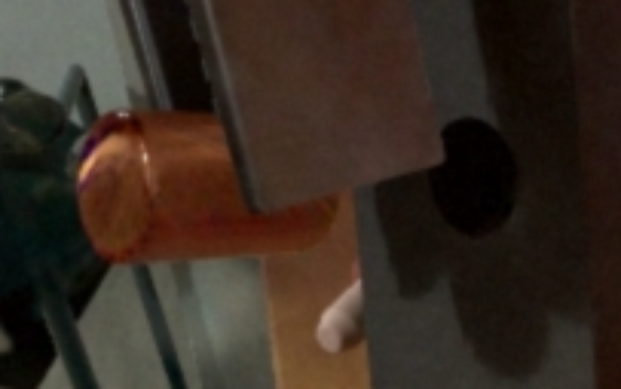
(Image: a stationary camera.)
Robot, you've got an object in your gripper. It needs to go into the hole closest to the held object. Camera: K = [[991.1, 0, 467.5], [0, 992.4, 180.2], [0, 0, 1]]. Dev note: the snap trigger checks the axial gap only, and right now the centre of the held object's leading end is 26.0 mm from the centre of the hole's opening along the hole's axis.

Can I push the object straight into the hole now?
No. Swing the object's rear end 8° down in the image, pivoting on its leading end. Shift the object 3.1 mm down in the image and 3.4 mm closer to the camera. Then push it straight in.
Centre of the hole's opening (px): (471, 177)
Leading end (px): (303, 185)
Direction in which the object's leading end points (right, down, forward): [0.67, 0.00, 0.74]
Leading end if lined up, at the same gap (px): (326, 207)
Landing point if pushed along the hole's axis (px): (449, 159)
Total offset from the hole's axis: 4.6 mm
